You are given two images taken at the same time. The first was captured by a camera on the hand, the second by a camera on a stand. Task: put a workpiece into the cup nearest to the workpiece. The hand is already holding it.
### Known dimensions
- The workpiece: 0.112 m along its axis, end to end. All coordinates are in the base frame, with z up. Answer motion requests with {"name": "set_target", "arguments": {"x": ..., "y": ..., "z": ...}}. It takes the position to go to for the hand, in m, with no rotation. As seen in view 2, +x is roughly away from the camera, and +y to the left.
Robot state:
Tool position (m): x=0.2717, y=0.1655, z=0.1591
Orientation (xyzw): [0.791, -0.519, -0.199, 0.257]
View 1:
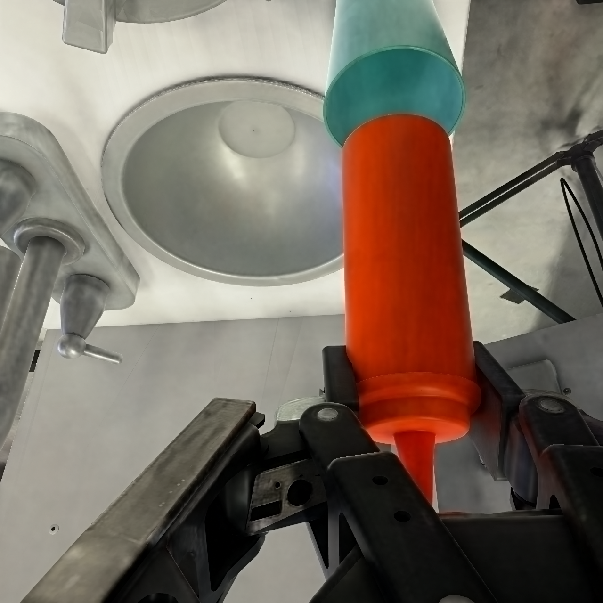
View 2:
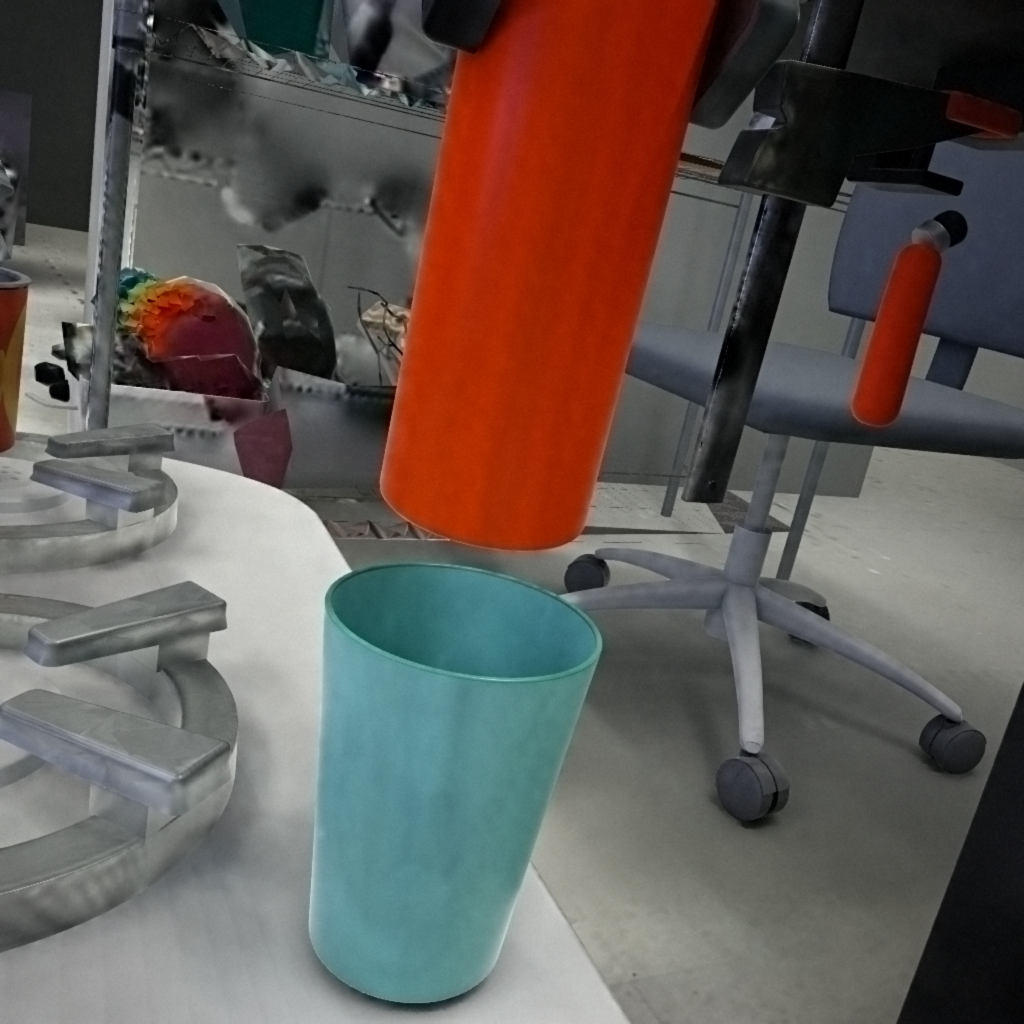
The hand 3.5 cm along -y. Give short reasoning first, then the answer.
Now at x=0.2717, y=0.1655, z=0.1591
Move by x=0.0000, y=-0.0350, z=0.0000
x: 0.2717 + 0.0000 = 0.2717
y: 0.1655 - 0.0350 = 0.1305
z: 0.1591 + 0.0000 = 0.1591
Answer: {"name": "set_target", "arguments": {"x": 0.2717, "y": 0.1305, "z": 0.1591}}

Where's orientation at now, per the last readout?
[0.791, -0.519, -0.199, 0.257]
